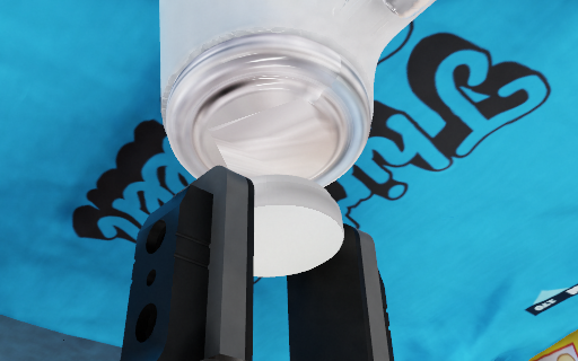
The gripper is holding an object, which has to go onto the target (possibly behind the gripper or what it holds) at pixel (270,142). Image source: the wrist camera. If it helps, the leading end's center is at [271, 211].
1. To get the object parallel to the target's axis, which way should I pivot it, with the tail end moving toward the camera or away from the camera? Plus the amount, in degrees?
toward, 7 deg
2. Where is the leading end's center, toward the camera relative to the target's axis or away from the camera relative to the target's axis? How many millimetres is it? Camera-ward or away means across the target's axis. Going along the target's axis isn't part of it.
toward, 9.4 mm
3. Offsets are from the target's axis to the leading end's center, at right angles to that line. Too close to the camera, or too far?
Too close.
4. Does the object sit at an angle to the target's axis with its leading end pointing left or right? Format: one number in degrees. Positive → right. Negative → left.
-1
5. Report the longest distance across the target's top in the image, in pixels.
148 px
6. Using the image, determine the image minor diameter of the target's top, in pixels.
108 px
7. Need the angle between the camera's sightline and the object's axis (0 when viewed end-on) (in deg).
56 deg
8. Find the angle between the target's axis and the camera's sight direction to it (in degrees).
43 deg
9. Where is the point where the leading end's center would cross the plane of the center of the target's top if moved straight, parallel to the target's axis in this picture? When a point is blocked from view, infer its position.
[267, 115]
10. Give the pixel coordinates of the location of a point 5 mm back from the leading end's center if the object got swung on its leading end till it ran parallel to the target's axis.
[272, 229]
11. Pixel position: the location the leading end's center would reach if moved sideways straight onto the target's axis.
[275, 237]
